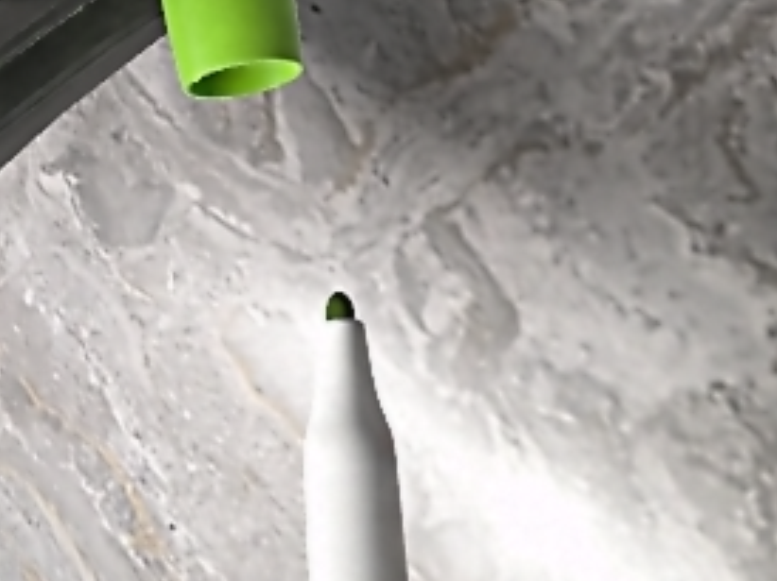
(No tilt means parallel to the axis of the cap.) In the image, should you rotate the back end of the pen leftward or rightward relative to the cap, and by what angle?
Rightward, 7°

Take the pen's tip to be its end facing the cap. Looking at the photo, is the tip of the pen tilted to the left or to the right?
To the right.

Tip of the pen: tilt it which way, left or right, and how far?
7° to the left

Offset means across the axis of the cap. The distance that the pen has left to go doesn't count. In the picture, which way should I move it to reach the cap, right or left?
left

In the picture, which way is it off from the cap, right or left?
right

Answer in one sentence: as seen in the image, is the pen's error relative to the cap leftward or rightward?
Its error is rightward.

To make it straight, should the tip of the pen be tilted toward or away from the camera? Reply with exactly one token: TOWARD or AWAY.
TOWARD
